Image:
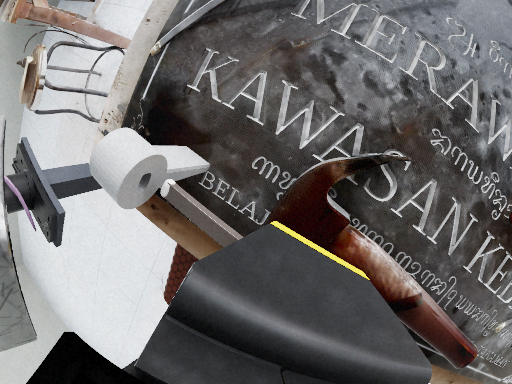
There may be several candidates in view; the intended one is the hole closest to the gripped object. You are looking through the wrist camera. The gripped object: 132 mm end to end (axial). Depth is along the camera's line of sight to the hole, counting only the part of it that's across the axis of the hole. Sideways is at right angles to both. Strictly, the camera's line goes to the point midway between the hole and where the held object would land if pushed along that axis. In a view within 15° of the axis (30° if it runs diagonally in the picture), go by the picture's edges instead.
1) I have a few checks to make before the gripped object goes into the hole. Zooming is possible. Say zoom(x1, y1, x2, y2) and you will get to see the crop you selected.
zoom(130, 140, 240, 250)
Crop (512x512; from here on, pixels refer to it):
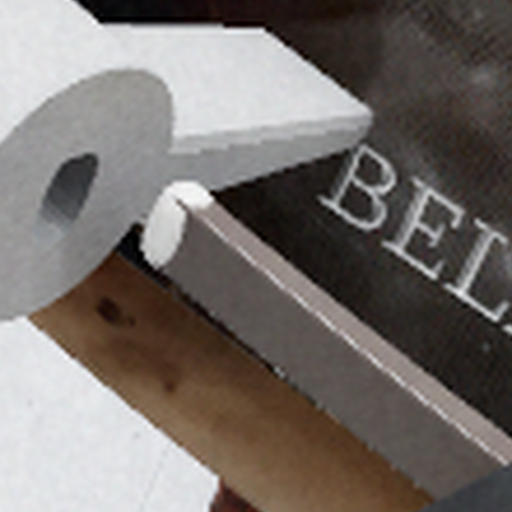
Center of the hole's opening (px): [64, 200]
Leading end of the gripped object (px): [161, 213]
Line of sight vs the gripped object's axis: 62 deg
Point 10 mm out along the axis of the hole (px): [128, 259]
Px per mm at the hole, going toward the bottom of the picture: 9.7
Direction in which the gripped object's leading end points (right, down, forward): [-0.80, -0.58, 0.16]
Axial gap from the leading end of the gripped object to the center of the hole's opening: 8.5 mm
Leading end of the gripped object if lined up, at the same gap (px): [118, 250]
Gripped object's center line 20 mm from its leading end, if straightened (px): [304, 335]
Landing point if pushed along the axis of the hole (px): [107, 166]
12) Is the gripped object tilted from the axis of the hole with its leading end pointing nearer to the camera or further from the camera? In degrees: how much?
2 deg further
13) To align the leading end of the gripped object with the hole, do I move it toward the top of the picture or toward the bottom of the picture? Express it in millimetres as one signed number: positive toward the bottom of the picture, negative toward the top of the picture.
5.6
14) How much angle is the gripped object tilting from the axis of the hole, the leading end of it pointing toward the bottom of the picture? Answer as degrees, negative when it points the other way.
0
